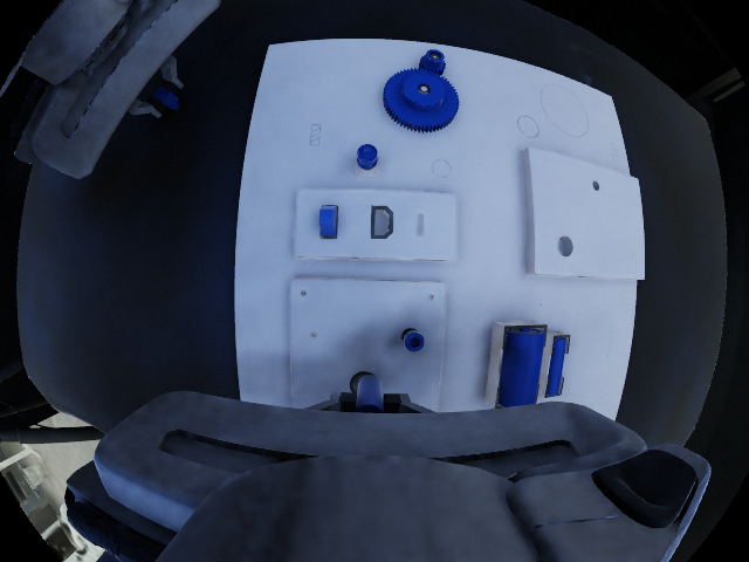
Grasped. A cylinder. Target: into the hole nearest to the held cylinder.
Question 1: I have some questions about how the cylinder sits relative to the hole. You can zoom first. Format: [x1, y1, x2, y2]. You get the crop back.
[330, 320, 450, 440]
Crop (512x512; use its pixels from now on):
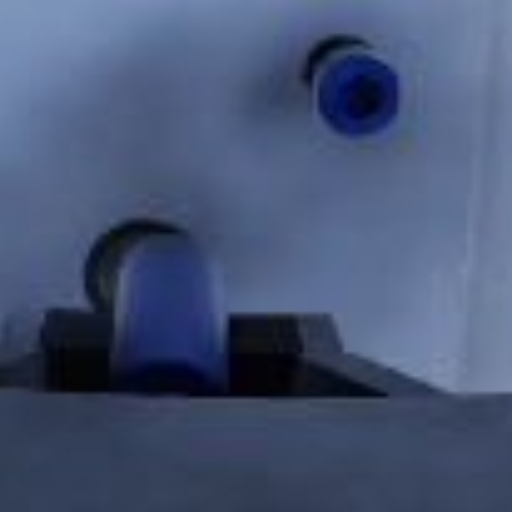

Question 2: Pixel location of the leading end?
(169, 277)

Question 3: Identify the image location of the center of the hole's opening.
(147, 279)

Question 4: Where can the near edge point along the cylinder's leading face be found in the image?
(169, 232)

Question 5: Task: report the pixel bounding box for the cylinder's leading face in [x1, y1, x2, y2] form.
[120, 232, 218, 321]

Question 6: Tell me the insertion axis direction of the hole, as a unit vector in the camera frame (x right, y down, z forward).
[-0.02, -0.02, 1.00]

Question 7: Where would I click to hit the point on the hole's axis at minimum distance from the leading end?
(146, 297)

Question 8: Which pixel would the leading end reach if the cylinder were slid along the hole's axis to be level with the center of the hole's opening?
(169, 259)

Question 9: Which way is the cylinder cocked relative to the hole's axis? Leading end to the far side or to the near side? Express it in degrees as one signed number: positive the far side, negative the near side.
+1

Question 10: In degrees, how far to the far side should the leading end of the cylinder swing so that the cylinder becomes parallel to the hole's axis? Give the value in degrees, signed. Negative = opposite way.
-1

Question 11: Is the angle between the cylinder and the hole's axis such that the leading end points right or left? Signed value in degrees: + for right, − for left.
0

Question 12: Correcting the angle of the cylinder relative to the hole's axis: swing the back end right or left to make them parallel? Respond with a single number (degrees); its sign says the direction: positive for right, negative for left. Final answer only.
0

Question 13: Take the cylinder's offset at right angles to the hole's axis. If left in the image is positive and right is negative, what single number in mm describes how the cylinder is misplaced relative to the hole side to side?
-3.7 mm

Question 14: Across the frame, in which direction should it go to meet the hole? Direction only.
left

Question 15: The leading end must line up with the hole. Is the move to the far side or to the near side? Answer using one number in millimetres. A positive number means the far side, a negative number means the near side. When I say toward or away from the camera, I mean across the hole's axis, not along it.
+3.8

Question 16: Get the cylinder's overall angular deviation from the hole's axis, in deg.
1°
